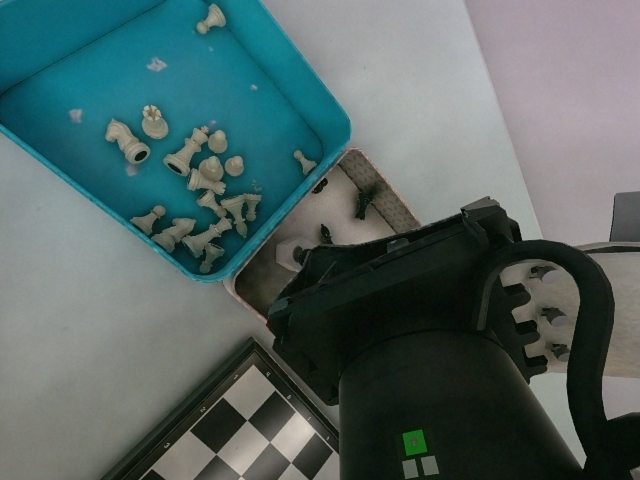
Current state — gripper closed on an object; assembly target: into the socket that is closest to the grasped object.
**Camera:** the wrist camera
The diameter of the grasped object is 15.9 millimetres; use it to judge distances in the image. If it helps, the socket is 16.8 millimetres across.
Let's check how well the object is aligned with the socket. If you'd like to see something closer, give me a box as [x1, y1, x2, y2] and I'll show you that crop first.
[250, 200, 350, 300]
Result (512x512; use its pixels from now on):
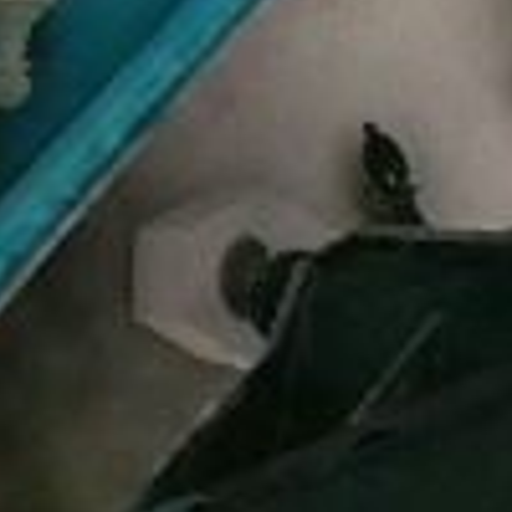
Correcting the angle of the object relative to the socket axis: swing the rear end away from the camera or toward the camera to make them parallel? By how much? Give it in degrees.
Can't tell exactly from this view: probably between 30° toward and 3° away. A closer look or another angle would help.
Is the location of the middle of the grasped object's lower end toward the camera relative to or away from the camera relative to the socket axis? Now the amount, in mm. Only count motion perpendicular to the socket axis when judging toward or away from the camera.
toward, 4.6 mm
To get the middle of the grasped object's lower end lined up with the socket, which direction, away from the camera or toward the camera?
away
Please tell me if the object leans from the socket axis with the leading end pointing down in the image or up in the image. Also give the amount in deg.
Unclear from this view: probably between 17° up and 17° down. I'd look again from closer, or from another side.
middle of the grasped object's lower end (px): [291, 299]
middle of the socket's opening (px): [263, 277]
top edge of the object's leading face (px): [294, 248]
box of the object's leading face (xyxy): [245, 248, 335, 350]
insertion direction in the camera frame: [-0.45, 0.03, 0.89]
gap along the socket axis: 22.8 mm
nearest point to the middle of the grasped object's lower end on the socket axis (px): [319, 279]
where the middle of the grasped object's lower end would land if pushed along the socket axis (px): [237, 295]
